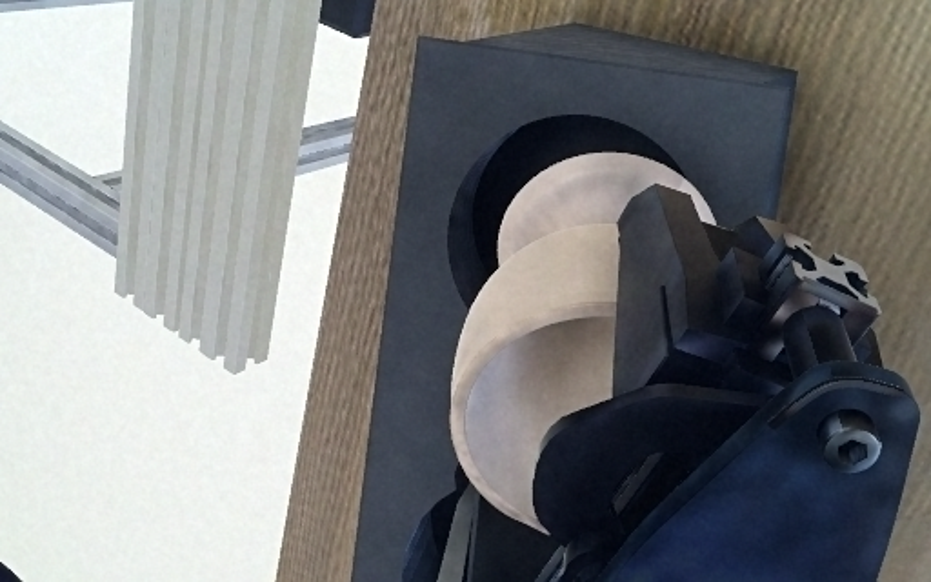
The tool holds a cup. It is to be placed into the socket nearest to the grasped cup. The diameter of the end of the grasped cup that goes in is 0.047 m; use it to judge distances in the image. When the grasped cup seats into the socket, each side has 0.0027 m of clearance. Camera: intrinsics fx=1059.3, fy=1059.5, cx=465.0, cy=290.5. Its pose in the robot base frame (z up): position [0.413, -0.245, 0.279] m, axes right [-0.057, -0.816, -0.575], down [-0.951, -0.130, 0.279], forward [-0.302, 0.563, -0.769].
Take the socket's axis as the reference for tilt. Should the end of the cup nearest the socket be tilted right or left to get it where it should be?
right
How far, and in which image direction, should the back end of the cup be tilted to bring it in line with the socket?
1.6° to the left
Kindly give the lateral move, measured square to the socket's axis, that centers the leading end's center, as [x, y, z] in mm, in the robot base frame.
[0.0, 6.4, 3.2]
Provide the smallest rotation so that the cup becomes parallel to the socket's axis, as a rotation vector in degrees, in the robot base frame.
[-1, 18, 9]
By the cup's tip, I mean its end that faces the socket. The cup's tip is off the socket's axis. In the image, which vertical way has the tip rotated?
Up
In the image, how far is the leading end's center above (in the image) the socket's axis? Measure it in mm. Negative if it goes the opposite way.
0
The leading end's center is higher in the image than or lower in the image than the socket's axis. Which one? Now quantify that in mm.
0 mm
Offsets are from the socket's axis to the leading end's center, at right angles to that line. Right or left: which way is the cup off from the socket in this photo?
It's off to the right.
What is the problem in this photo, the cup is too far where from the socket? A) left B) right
B
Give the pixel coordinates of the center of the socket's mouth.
(573, 244)
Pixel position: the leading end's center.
(607, 249)
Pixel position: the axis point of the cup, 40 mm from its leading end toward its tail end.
(604, 368)
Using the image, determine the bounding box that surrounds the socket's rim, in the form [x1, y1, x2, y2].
[447, 115, 703, 367]
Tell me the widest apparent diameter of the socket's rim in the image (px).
257 px
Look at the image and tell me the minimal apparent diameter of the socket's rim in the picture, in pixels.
251 px
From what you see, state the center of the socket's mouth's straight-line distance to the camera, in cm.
21.9 cm
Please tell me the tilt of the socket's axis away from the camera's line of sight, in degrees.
9.7°
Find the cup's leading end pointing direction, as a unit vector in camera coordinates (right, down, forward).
[0.12, -0.52, 0.84]
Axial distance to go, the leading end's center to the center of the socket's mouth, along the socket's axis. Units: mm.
Can't tell exactly when looking along the axis: about 0 to 12 mm. A side view would help.
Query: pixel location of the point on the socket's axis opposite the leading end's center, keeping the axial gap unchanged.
(570, 250)
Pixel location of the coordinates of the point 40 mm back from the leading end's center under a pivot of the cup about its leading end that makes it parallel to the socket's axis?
(599, 290)
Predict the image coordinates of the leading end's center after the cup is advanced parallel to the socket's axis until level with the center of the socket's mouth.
(608, 243)
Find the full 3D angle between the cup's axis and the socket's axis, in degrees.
20.0°
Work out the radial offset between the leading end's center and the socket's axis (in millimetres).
7 mm
